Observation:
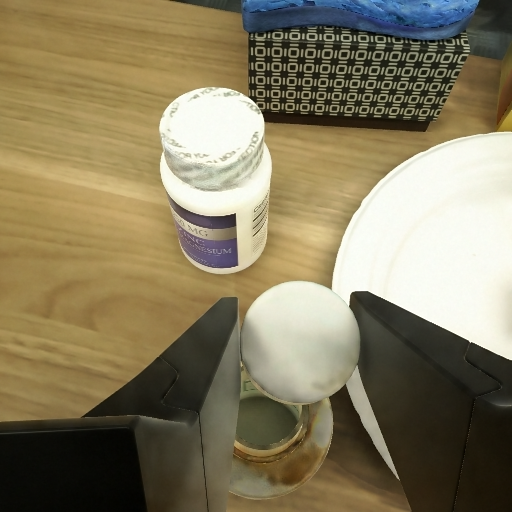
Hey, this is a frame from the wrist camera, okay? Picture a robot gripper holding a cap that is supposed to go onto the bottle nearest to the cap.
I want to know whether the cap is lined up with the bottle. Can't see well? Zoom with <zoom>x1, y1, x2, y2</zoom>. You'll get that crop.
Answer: <zoom>160, 230, 440, 510</zoom>
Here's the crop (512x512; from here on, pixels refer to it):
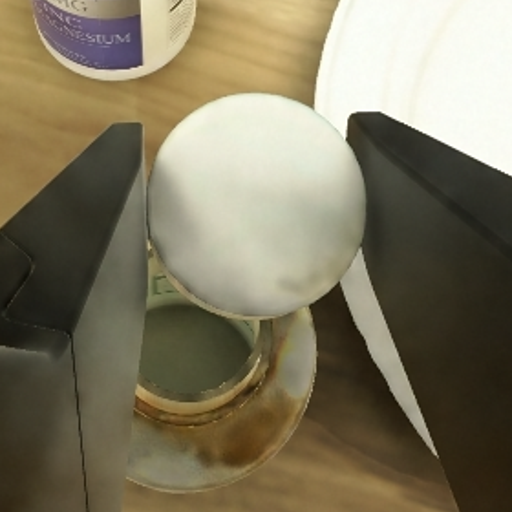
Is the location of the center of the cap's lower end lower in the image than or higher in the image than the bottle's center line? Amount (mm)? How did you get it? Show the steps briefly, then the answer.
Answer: Bottom at (249, 209), bottle at (188, 317)
Gap along the axis ≈ 12.0 mm
Pushed straight on, it lands at (242, 234)
Its miss has a component of 82.6 px toward the top of the picture
Scale that way ≈ 7.23 px/mm
Offset = 82.6 / 7.23 = 11.4 mm
=> 11.4 mm higher
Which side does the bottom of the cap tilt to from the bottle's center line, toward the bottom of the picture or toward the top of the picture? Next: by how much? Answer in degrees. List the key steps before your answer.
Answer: Bottom at (249, 209)
10 mm back along its center line: (255, 201)
If it were straight, that would be at (256, 185)
The difference has a component of 15.8 px toward the bottom of the picture
At about 8.08 px/mm, that's 15.8 / 8.08 = 2.0 mm
Its top leans asin(2.0 / 10) = 12° that way, so its bottom points toward the top of the picture
=> 12 degrees up
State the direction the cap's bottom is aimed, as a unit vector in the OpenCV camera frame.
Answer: [0.00, 0.28, 0.96]
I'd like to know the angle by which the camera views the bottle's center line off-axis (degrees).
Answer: 10
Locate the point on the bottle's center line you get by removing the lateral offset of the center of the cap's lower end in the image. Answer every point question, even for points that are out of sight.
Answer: (190, 299)
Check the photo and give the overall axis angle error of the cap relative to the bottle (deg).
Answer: 11
